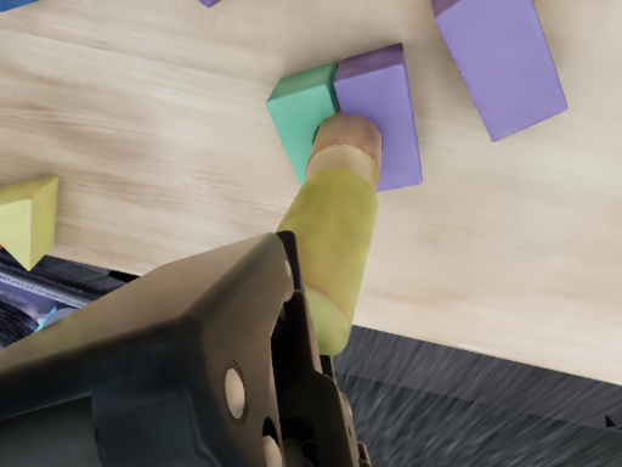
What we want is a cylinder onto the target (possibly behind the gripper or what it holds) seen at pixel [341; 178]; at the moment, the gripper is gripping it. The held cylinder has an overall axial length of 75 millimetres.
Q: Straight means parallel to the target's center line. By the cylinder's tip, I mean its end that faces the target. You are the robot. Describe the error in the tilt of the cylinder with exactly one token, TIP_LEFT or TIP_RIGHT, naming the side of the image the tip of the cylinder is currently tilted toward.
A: TIP_RIGHT
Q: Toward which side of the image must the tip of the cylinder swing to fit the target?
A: Left
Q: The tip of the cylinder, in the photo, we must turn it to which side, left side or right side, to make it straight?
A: left
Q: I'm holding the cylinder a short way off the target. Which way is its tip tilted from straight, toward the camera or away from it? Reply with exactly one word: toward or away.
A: away
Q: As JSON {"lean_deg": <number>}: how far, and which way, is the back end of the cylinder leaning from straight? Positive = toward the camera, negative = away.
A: {"lean_deg": 3.6}
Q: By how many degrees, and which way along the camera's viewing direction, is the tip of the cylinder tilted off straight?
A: 3.6° away from the camera
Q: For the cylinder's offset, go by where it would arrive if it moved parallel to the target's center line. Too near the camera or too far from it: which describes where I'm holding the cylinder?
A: Too near the camera.
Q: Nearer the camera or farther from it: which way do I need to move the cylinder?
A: Farther from it.
